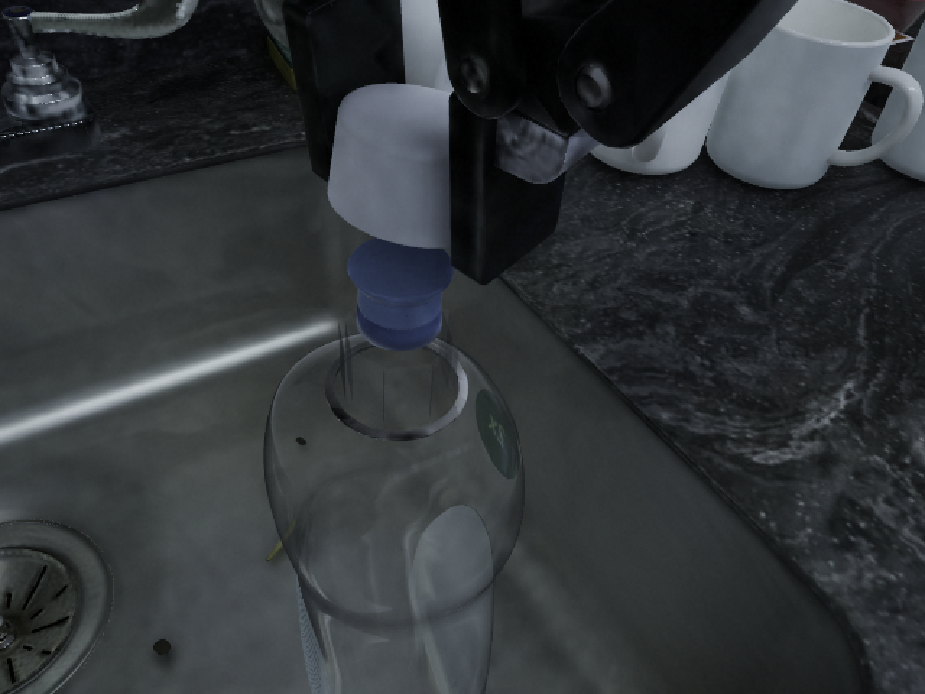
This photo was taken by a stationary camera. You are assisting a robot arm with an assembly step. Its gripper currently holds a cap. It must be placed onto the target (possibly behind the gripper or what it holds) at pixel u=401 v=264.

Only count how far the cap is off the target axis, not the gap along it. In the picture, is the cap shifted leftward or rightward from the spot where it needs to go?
It's shifted rightward.
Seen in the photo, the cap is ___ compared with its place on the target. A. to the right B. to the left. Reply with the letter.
A
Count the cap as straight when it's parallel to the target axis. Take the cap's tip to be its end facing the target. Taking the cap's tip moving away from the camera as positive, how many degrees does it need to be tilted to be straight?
4.4°
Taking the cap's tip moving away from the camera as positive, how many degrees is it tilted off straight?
-4.4°
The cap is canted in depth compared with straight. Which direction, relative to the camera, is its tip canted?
Toward the camera
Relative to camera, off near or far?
Far
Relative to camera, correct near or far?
Near
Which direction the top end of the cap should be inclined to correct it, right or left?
It should be inclined to the left.
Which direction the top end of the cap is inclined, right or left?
It is inclined to the right.
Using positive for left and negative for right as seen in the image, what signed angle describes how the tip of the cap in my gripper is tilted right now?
7.5°
